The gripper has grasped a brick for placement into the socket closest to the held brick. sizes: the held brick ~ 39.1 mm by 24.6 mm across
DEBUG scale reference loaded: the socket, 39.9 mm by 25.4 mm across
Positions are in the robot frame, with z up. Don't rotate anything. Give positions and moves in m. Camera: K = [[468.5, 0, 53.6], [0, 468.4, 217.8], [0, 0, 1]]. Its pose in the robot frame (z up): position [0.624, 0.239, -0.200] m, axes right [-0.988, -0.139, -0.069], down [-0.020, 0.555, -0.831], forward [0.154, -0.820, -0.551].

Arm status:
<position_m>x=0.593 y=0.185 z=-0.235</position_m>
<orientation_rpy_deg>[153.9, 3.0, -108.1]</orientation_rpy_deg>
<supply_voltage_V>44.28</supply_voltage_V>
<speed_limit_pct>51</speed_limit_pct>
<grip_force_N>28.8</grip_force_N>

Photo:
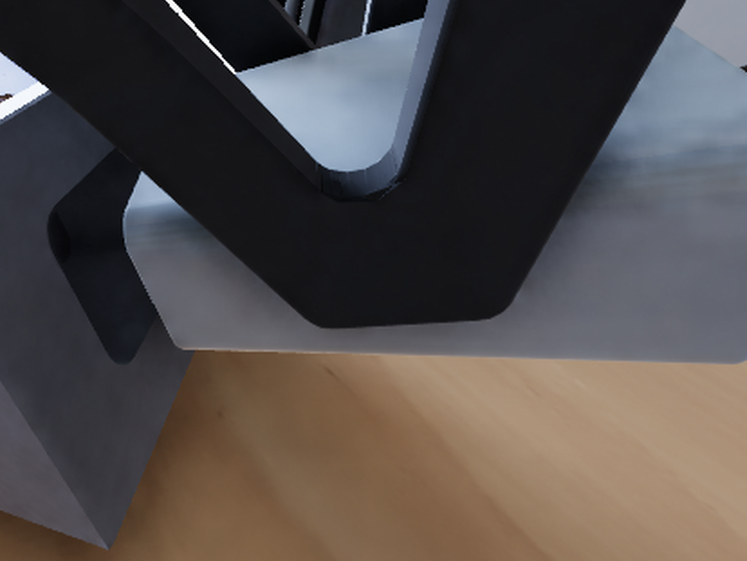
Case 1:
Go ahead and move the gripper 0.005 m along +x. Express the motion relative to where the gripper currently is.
x=0.005 y=0.000 z=0.000
